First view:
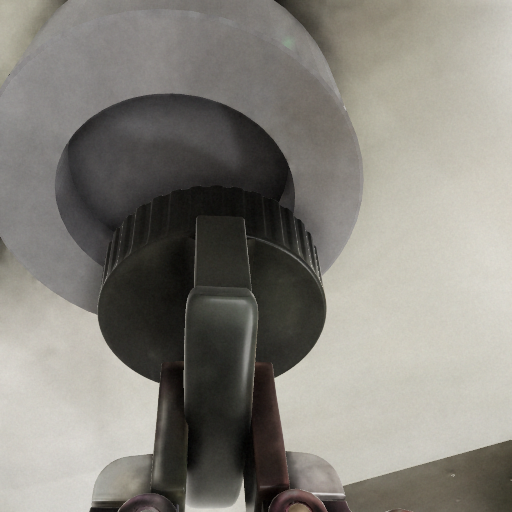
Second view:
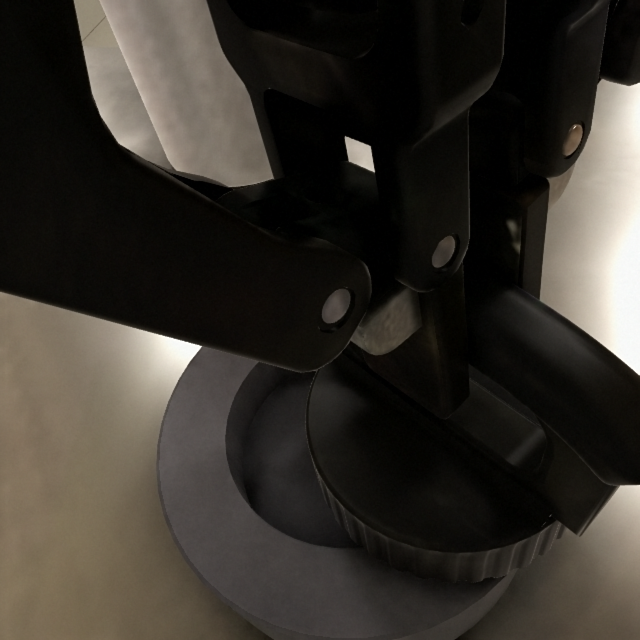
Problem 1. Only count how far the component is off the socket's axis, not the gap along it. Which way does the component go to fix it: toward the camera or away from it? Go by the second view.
Away from the camera, 10.7 mm.
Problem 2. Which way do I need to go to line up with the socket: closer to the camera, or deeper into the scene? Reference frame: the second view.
Deeper into the scene.
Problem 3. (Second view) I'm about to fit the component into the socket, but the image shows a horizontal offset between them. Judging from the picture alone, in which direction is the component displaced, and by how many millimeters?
Right, 26.1 mm.
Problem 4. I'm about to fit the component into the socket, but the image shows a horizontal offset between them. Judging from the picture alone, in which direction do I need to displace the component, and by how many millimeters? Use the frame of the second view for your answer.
Left, 26.1 mm.
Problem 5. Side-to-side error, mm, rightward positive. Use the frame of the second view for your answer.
26.1 mm
